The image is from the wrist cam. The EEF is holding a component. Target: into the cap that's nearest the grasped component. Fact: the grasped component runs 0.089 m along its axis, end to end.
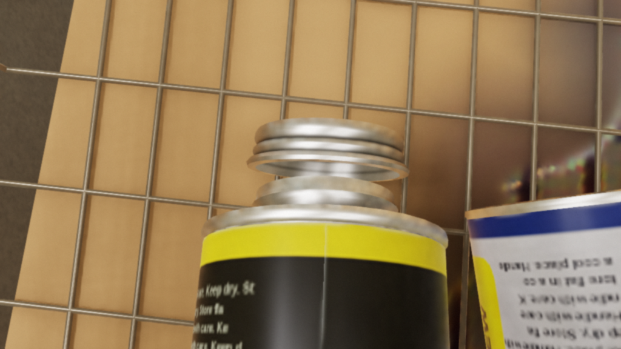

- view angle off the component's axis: 73.6 degrees
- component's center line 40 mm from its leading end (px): (320,341)
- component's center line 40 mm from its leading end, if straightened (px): (317,338)
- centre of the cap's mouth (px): (327,172)
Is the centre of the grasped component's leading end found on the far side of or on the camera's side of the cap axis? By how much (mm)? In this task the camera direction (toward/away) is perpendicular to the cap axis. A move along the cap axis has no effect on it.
Unclear from this view: somewhere between 12.0 mm to the camera's side and 1.0 mm to the camera's side. I'd look again from closer, or from another side.
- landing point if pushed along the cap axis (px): (326,170)
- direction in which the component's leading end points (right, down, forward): [0.04, -0.94, 0.33]
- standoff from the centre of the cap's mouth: 8.1 mm
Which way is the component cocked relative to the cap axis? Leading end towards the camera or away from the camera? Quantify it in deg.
away, 11.9 degrees
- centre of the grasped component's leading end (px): (325,197)
